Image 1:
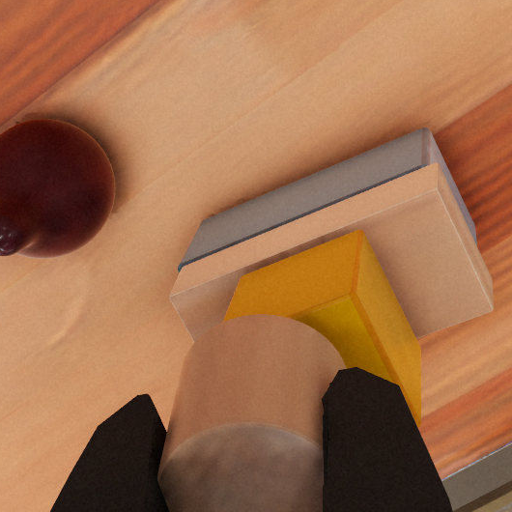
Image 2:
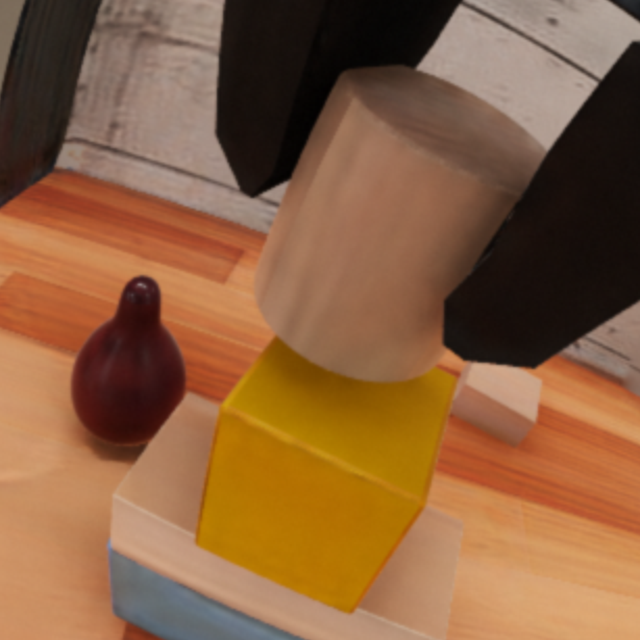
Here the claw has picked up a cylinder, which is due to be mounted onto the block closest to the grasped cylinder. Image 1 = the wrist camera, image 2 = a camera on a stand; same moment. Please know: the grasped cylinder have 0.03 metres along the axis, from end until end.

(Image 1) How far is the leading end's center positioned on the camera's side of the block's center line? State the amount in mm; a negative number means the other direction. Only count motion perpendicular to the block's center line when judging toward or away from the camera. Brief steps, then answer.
Image 1: leading end at (264,385), block at (316,387)
Image 2: leading end at (353,305), block at (356,387)
Let g be the gap along the axis, d the offset away from image 1's camera, and s the offset to the right in image 1
s ≈ -9.0 mm
In image 1 it looks 1.2 mm out along the axis: 0.52 g + 0.85 d + 0.04 s = 1.2
In image 2 it looks 10.1 mm out along the axis: 0.8 g - 0.48 d - 0.37 s = 10.1
Solving: g = 7.0 mm, d = -2.4 mm
Final answer: +2.4
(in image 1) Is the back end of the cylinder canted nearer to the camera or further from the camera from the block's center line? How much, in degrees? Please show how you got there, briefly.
If it were straight, the cylinder would be seen about 32° from end-on
It's seen about 35° from end-on
Its back end leans 35 - 32 = 3° further from the camera, so its leading end points nearer to the camera
Final answer: further, 3°
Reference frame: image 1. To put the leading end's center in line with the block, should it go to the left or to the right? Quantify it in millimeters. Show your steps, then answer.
Leading end at (264,385), block at (316,387)
Gap along the axis ≈ 7.0 mm
Pushed straight on, it lands at (269,365)
Its miss has a component of 50.7 px to the left
Scale that way ≈ 5.63 px/mm
Offset = 50.7 / 5.63 = 9.0 mm
Final answer: right, 9.0 mm
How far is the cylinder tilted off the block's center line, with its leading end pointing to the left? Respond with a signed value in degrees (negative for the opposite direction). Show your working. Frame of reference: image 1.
Leading end at (264,385)
30 mm back along its center line: (253,503)
If it were straight, that would be at (236,490)
The difference has a component of 18.5 px to the right
At about 6.81 px/mm, that's 18.5 / 6.81 = 2.7 mm
Its back end leans asin(2.7 / 30) = 5° that way, so its leading end points to the left
Final answer: +5
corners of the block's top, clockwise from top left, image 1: (209,346), (354,291), (423,428), (281,476)
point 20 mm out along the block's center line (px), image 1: (305,451)
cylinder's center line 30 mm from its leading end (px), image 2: (460,120)
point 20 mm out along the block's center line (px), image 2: (419,267)
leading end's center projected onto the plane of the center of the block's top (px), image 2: (335,343)
